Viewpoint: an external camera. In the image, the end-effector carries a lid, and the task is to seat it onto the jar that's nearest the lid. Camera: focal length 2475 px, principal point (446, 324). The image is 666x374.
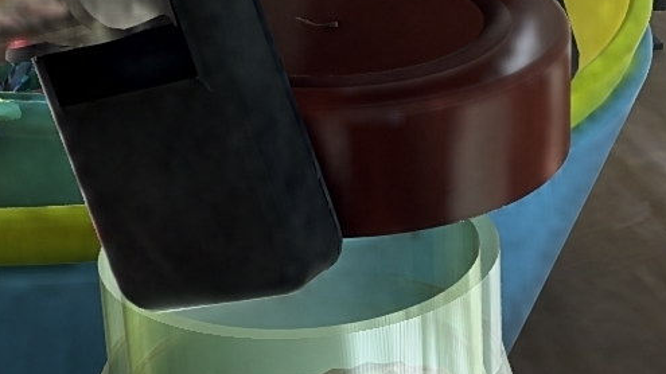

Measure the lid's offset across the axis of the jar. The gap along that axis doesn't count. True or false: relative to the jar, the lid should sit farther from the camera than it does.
False
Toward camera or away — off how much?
9.3 mm away from the camera.
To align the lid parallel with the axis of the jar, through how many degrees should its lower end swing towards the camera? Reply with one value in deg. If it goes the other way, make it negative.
0
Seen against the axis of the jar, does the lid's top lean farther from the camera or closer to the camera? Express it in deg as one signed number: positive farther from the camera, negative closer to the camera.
0
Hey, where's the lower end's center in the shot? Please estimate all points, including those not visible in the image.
(340, 143)
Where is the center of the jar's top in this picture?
(299, 247)
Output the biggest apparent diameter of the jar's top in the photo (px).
403 px
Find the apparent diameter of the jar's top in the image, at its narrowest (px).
168 px
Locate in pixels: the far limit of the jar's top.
(296, 169)
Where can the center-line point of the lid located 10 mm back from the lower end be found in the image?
(336, 47)
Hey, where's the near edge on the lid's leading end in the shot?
(348, 240)
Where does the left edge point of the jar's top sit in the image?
(96, 258)
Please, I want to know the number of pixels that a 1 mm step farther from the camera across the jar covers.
4.4
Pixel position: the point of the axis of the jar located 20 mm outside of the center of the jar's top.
(287, 50)
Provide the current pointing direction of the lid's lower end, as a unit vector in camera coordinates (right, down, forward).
[0.02, 0.89, 0.46]
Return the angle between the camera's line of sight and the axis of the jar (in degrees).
65 degrees
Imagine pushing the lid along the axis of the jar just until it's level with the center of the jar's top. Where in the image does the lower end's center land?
(343, 206)
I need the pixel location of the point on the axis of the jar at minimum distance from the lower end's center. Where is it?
(295, 183)
